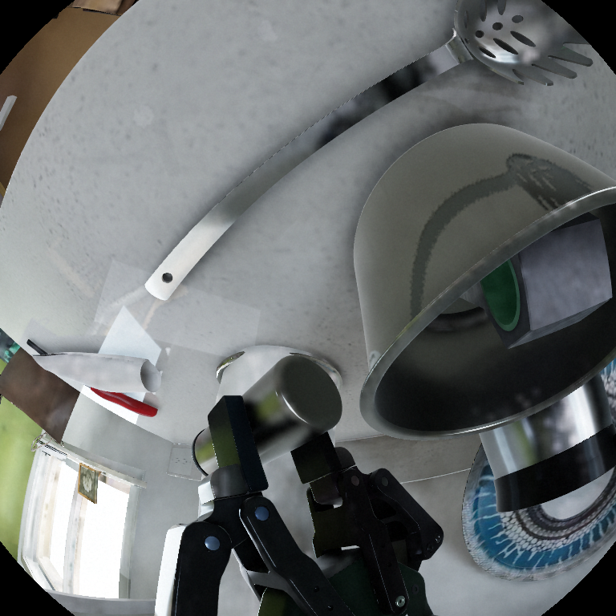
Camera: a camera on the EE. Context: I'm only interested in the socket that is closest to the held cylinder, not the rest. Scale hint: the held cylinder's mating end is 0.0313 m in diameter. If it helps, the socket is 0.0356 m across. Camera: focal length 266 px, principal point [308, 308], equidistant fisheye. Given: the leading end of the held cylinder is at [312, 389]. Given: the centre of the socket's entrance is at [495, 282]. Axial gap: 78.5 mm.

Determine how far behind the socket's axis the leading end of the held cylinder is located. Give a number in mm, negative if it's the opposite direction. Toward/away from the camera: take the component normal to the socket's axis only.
-17.9
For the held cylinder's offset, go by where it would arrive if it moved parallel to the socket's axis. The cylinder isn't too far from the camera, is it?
No, it isn't.
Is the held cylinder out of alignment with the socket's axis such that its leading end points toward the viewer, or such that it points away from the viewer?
toward
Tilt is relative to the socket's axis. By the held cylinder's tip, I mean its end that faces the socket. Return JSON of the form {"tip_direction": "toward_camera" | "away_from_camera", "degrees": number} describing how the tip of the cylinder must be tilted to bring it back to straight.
{"tip_direction": "away_from_camera", "degrees": 16}
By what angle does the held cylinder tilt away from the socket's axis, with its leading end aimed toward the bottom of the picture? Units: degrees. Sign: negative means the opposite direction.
-24
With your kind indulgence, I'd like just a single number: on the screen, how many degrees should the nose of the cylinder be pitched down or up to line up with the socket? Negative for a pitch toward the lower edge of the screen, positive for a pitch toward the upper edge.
-24°
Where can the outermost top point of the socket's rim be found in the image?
[481, 241]
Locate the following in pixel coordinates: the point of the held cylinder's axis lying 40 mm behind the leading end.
[255, 430]
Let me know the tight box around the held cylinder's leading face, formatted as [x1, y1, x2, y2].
[276, 353, 344, 428]
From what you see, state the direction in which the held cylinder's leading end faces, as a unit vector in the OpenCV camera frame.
[0.63, -0.65, -0.43]
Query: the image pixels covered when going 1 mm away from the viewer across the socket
0.9
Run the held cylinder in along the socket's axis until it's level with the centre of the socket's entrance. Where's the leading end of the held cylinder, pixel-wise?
[528, 332]
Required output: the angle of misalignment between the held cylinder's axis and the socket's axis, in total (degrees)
29°
